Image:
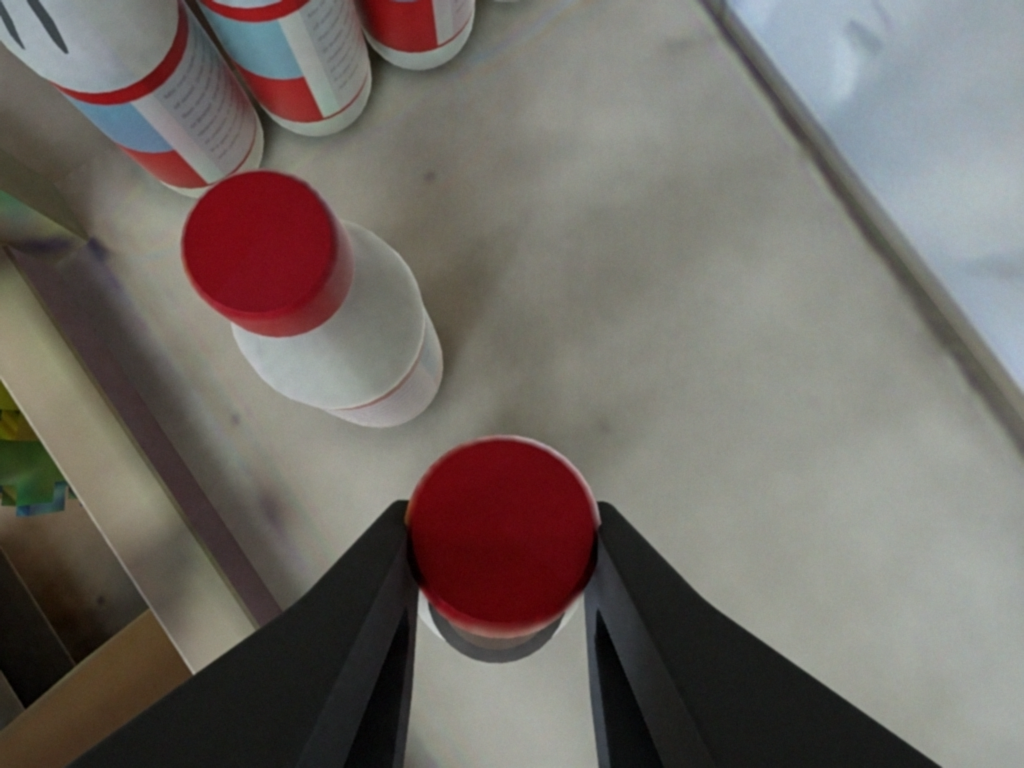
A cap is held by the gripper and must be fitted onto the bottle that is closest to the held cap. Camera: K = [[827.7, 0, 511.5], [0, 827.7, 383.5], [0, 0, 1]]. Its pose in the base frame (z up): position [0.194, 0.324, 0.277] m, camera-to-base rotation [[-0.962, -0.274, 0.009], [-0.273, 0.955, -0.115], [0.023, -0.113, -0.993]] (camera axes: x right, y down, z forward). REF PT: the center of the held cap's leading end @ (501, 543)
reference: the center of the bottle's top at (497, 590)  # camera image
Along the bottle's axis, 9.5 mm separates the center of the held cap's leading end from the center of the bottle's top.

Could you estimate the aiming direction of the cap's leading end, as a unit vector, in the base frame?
[-0.06, 0.20, -0.98]

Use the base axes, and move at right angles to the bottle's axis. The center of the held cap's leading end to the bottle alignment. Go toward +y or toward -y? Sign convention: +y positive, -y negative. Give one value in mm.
+7.4

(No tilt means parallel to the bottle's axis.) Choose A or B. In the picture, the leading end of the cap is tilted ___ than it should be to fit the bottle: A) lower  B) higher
A

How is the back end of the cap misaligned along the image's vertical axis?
Tilted up

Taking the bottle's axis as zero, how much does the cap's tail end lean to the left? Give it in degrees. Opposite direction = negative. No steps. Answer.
0

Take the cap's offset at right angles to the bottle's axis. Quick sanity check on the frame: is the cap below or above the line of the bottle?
Above

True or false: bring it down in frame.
True

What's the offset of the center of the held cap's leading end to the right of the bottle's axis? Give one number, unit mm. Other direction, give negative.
+0.5
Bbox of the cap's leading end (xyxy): [411, 455, 592, 638]
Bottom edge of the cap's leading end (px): (501, 638)
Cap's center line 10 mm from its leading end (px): (502, 533)
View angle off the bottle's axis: 8 deg
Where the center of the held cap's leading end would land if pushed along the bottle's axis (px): (501, 538)
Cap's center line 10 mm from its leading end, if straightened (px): (502, 549)
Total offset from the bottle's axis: 7.6 mm
